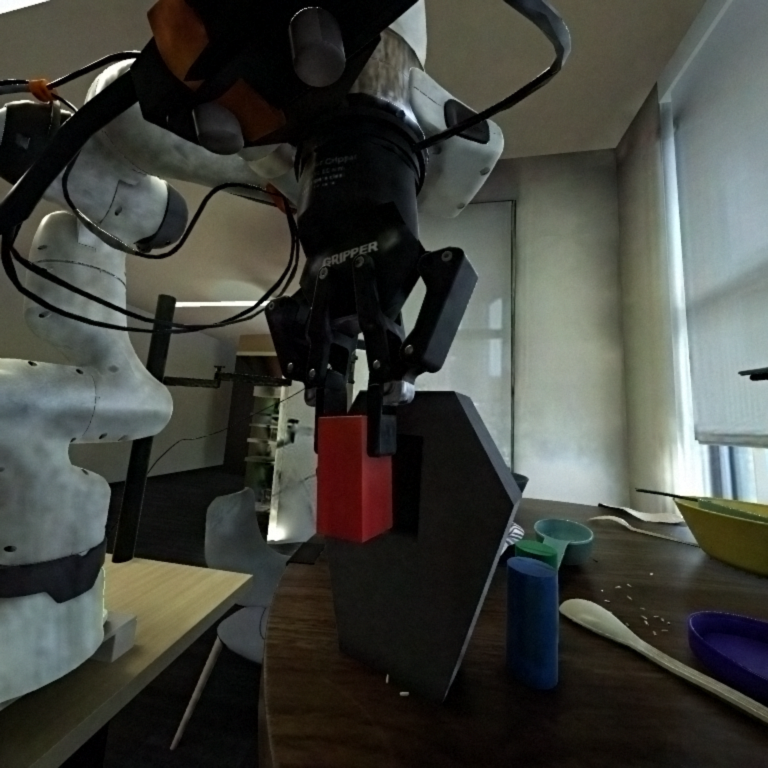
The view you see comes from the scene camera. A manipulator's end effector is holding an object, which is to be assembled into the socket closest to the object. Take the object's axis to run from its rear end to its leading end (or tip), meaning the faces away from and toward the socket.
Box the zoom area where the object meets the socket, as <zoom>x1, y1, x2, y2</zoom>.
<zoom>240, 330, 500, 590</zoom>
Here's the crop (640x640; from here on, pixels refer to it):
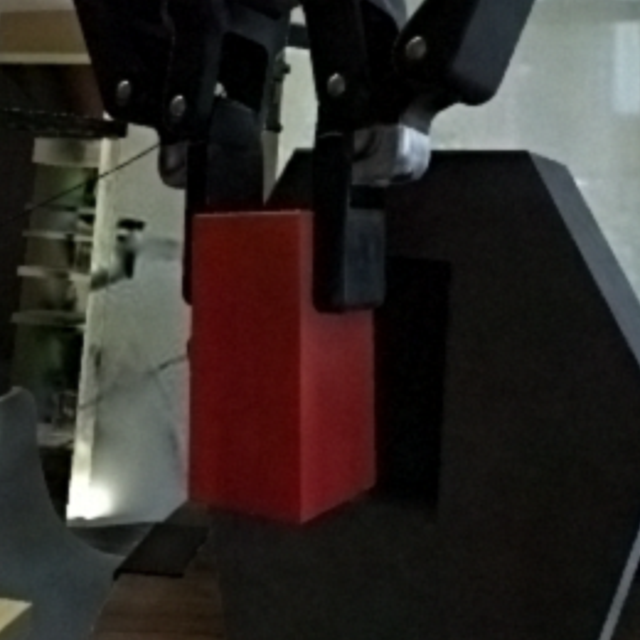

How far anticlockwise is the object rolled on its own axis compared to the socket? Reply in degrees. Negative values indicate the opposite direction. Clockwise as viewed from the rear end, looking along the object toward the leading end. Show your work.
Across its leading end, its midline runs from [320, 216] to [321, 475]
Matched to the socket, that would run from [328, 216] to [312, 473]
So it's rolled about 5° anticlockwise
Answer: 5

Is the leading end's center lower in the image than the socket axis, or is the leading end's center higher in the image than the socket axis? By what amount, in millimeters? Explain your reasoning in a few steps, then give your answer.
Leading end at [320, 343], socket at [385, 380]
Gap along the axis ≈ 19.6 mm
Pushed straight in, it lands at [361, 335]
Its miss has a component of 48.3 px toward the top of the picture
Scale that way ≈ 4.08 px/mm
Offset = 48.3 / 4.08 = 11.8 mm
Answer: 11.8 mm higher

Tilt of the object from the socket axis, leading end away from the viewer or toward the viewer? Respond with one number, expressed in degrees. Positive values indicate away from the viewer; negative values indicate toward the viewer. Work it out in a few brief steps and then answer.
Leading end at [320, 343]
20 mm back along its center line: [268, 353]
If it were straight, that would be at [270, 351]
The difference has a component of 1.9 px away from the viewer
At about 3.78 px/mm, that's 1.9 / 3.78 = 0.5 mm
Its rear end leans asin(0.5 / 20) = 1° that way, so its leading end points toward the viewer
Answer: -1

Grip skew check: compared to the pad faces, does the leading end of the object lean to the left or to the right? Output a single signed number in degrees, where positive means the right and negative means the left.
2

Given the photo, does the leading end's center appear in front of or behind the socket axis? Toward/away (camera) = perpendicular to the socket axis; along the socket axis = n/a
Behind

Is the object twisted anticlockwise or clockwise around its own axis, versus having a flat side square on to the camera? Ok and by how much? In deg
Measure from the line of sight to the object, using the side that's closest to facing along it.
12 degrees clockwise
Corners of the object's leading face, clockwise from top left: [271, 218], [372, 214], [377, 485], [271, 467]
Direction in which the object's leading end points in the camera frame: [0.52, 0.12, 0.84]
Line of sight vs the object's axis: 35 degrees
